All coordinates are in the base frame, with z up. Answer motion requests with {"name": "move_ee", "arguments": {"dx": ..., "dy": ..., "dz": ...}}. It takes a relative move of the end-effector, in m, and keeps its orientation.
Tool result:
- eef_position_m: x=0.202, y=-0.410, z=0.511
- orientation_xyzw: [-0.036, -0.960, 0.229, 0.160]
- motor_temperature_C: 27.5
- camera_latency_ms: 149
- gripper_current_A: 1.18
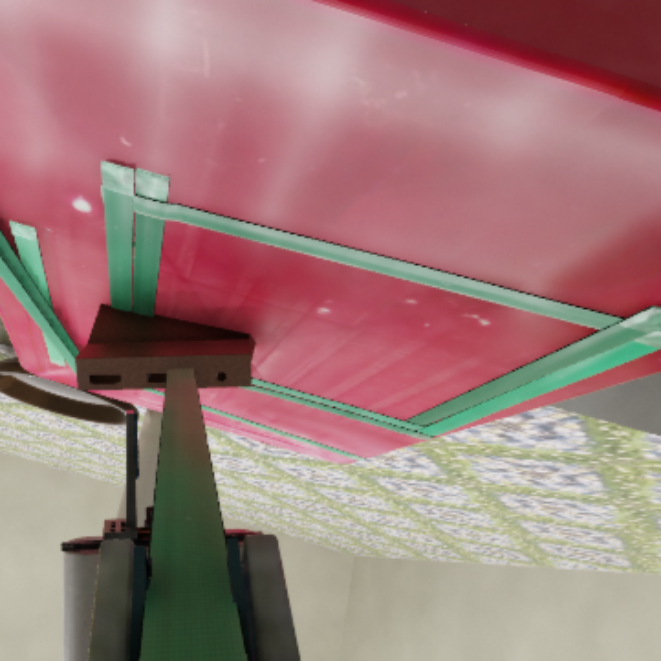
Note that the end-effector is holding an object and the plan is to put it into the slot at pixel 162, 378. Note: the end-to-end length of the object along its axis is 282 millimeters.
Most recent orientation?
[-0.036, -0.960, 0.229, 0.160]
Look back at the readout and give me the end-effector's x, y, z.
x=0.202, y=-0.410, z=0.511
